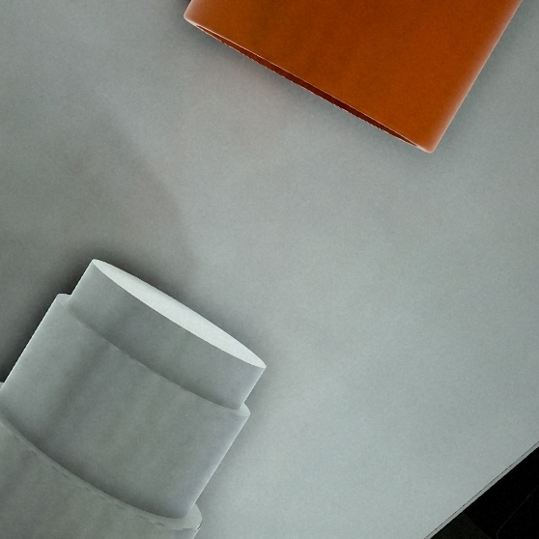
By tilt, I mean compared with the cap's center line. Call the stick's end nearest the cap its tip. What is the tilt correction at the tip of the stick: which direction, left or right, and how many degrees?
Left, 2°
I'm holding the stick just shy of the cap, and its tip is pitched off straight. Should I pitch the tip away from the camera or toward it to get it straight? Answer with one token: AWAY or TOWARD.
TOWARD
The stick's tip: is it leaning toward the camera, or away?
away
